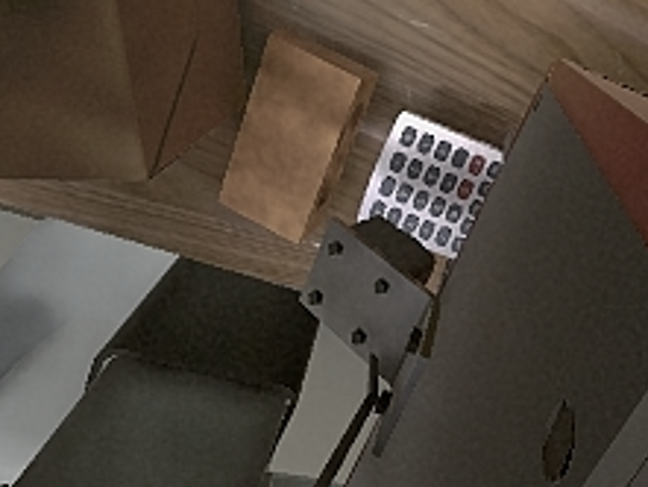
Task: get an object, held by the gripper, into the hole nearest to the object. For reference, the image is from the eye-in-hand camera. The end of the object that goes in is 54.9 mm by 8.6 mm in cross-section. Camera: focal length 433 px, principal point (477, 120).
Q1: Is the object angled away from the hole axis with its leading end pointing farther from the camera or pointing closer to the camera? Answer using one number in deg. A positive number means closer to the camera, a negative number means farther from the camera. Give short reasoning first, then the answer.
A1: If it were straight, the object would be seen about 77° from end-on
It's seen about 87° from end-on
Its rear end leans 87 - 77 = 10° farther from the camera, so its leading end points closer to the camera
=> +10

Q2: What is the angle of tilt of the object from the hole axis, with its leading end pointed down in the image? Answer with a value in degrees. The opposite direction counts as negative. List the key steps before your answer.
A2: Leading end at (376, 164)
30 mm back along its center line: (441, 190)
If it were straight, that would be at (439, 196)
The difference has a component of 6.6 px up in the image
At about 2.39 px/mm, that's 6.6 / 2.39 = 2.8 mm
Its rear end leans asin(2.8 / 30) = 5° that way, so its leading end points down in the image
=> +5

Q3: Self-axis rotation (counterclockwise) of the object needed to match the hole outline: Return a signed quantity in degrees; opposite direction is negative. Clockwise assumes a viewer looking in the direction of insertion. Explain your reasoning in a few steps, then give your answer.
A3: Across its leading end, its midline runs from (355, 215) to (398, 109)
Matched to the hole, that would run from (355, 214) to (398, 110)
So it's rolled about 2° clockwise
=> +2
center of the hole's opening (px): (339, 157)
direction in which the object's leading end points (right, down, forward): [-0.91, -0.39, -0.11]
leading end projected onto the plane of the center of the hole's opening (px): (334, 142)
